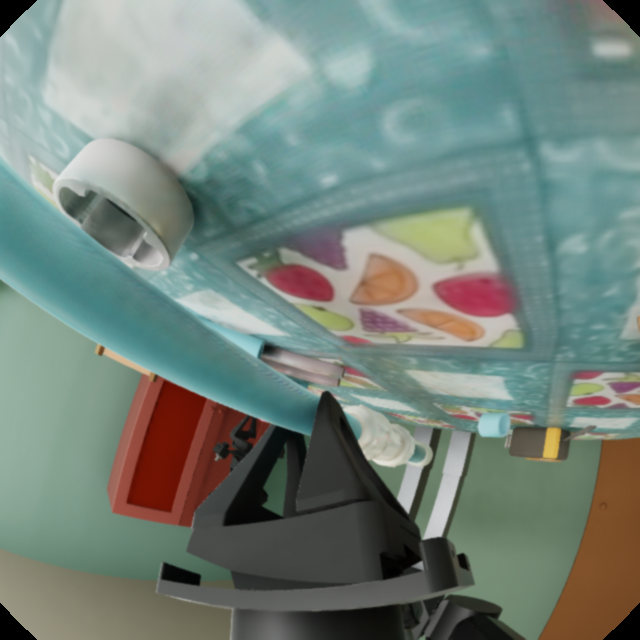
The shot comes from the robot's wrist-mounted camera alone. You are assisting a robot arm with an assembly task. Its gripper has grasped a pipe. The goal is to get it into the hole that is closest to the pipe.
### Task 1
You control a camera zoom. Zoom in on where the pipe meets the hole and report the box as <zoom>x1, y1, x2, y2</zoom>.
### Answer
<zoom>240, 360, 380, 500</zoom>
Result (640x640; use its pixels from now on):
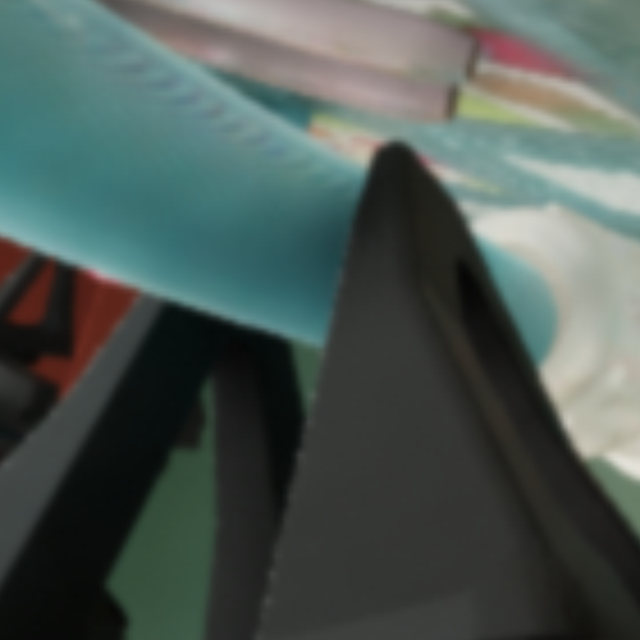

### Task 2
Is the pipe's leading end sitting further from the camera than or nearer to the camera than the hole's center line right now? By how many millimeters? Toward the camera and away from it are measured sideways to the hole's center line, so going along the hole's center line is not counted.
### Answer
nearer, 4 mm

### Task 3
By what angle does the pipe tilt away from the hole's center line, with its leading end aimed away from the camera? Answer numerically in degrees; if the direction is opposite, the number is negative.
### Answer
+7

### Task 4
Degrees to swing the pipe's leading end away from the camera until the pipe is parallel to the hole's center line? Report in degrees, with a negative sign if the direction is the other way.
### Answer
-7

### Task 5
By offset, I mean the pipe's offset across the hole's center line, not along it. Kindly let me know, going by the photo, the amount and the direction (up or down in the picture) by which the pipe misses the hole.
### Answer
Down, 2 mm

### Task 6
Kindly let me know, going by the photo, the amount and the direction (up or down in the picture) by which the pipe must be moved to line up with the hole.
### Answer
Up, 2 mm
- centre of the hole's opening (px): (503,312)
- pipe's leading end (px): (492,324)
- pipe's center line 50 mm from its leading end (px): (330,252)
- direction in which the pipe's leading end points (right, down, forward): [0.45, 0.48, 0.75]
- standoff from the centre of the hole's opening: 8 mm
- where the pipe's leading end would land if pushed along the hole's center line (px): (518,335)
